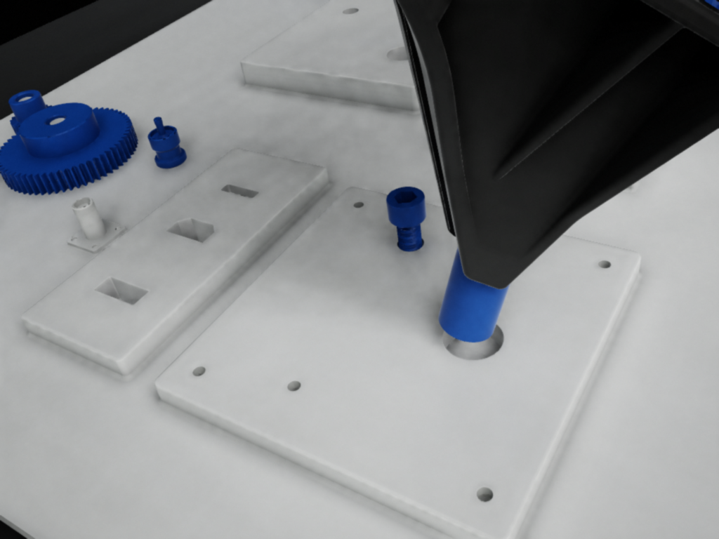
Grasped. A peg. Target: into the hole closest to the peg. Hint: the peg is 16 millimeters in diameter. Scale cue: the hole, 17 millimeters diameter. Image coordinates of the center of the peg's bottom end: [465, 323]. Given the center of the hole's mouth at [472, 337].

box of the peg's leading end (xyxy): [438, 304, 493, 343]
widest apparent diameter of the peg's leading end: 57 px
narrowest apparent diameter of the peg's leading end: 37 px
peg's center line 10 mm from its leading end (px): [474, 297]
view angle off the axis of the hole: 44°
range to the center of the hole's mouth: 20.8 cm
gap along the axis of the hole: 5.4 mm
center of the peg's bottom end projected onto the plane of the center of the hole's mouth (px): [466, 336]
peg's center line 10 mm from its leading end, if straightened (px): [464, 297]

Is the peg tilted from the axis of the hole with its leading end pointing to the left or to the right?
left

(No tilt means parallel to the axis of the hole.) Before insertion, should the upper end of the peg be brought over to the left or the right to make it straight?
left
